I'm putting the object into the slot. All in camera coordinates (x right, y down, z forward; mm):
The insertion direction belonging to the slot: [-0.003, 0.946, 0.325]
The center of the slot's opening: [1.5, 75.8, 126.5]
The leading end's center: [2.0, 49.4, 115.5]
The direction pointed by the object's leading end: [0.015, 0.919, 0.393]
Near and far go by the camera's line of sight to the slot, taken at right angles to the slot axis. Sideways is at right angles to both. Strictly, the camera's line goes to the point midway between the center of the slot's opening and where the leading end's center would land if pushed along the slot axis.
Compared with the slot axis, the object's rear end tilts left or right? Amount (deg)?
Left, 1°

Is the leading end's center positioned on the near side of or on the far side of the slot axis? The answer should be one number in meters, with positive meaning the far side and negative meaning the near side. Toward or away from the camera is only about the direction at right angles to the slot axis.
-0.0018

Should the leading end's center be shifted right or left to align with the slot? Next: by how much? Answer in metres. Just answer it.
Left, 0.0005 m

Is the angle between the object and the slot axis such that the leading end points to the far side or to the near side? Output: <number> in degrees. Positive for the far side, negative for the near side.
4
